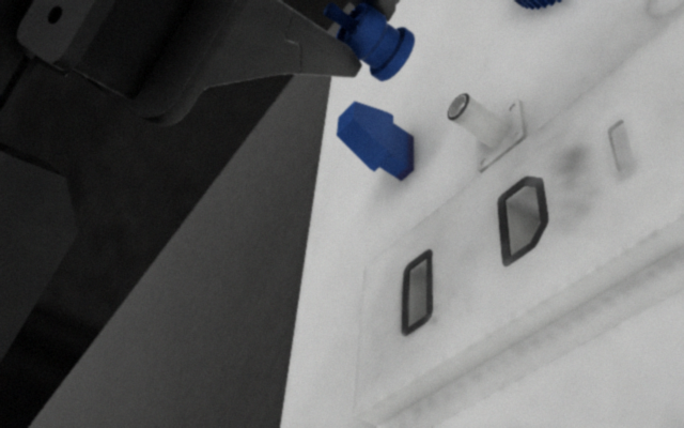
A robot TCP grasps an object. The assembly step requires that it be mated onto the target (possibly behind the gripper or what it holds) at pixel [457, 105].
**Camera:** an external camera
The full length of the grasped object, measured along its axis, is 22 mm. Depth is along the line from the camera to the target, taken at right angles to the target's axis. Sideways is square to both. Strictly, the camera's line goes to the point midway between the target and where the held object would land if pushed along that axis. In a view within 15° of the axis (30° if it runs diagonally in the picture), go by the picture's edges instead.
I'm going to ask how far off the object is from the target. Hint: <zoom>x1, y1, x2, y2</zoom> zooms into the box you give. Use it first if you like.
<zoom>260, 0, 520, 260</zoom>
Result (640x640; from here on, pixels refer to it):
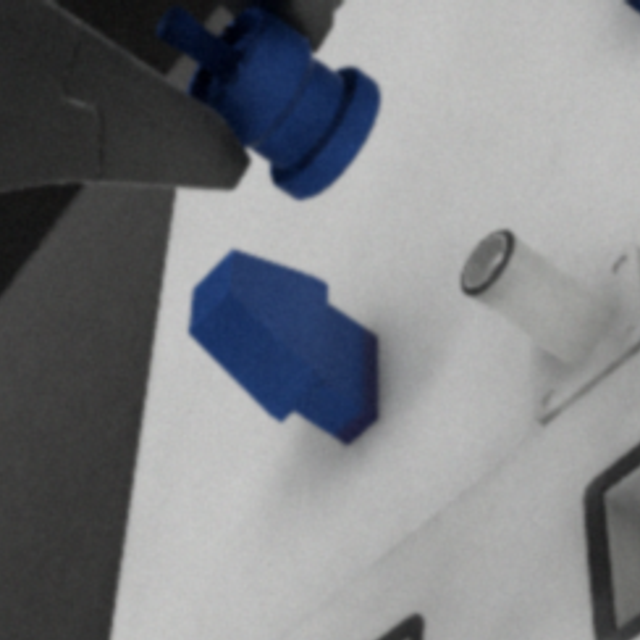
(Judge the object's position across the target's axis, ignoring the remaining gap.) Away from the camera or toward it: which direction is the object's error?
Toward the camera.
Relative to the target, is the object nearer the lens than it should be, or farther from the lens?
Nearer
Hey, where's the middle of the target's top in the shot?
(484, 260)
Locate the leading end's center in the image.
(337, 142)
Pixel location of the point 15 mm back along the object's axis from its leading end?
(222, 59)
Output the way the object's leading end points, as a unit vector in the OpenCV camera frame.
[0.79, 0.47, 0.40]
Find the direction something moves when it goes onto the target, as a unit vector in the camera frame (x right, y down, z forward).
[0.80, 0.47, 0.39]
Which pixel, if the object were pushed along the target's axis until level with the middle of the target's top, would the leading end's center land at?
(515, 269)
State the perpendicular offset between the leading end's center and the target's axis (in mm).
8
